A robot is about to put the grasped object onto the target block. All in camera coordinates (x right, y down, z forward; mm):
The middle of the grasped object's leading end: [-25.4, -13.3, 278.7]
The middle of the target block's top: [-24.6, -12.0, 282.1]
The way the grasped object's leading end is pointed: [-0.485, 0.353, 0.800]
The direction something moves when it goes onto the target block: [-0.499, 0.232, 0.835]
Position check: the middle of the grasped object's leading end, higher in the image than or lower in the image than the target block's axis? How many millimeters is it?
0 mm

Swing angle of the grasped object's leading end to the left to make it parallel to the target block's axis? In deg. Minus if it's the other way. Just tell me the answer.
1

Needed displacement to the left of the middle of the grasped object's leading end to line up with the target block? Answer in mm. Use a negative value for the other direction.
-3

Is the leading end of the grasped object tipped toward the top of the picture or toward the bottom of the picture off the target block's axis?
down
